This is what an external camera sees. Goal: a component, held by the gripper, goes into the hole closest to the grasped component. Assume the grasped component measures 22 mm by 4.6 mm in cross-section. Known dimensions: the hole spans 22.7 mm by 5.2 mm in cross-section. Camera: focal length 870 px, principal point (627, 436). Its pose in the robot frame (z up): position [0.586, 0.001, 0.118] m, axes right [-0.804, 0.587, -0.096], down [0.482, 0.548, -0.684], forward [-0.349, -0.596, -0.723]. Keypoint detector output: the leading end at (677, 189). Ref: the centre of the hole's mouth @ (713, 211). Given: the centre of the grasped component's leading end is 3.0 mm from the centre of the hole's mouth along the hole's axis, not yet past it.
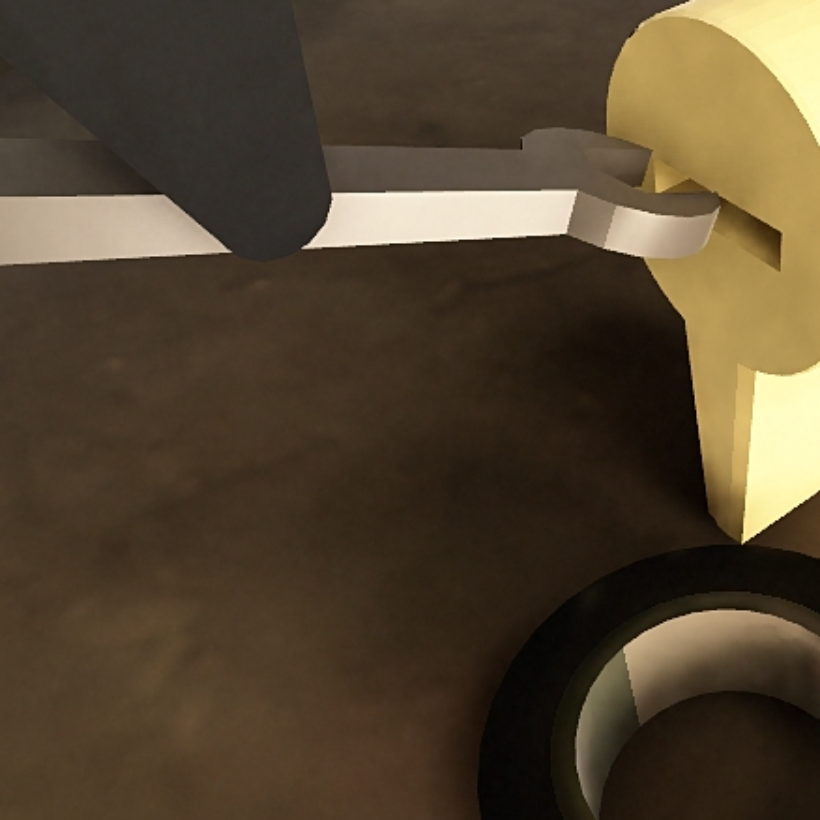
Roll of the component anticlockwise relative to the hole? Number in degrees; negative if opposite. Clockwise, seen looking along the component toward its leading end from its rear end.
-5
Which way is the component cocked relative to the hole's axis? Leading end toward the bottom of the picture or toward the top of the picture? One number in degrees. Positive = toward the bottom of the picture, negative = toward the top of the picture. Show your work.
Leading end at (677, 189)
50 mm back along its center line: (229, 196)
If it were straight, that would be at (262, 392)
The difference has a component of 169.6 px toward the top of the picture
At about 12.29 px/mm, that's 169.6 / 12.29 = 13.8 mm
Its rear end leans asin(13.8 / 50) = 16° that way, so its leading end points toward the bottom of the picture
Final answer: +16
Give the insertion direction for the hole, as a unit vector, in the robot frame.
[-1.00, 0.00, 0.00]
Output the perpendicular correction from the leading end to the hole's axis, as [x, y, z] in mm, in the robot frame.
[0.0, 2.6, -3.2]
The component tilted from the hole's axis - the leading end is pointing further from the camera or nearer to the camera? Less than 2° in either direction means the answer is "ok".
Further
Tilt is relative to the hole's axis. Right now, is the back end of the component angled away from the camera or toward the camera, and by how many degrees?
Toward the camera, 19 degrees
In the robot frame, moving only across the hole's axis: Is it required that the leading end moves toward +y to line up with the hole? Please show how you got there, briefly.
Move toward the bottom of the picture ≈ 4.1 mm, along [0.00, 0.62, -0.79]
Move further from the camera ≈ -0.1 mm, along [0.00, -0.79, -0.62]
y: 4.1 × 0.62 + -0.1 × -0.79 = 2.6 mm
Final answer: Yes
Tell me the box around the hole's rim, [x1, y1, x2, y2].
[653, 156, 781, 272]
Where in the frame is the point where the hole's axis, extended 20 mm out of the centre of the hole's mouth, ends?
(571, 284)
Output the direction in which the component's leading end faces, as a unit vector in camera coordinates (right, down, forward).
[0.72, -0.20, 0.66]
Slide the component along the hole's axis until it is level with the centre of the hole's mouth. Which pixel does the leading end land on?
(698, 179)
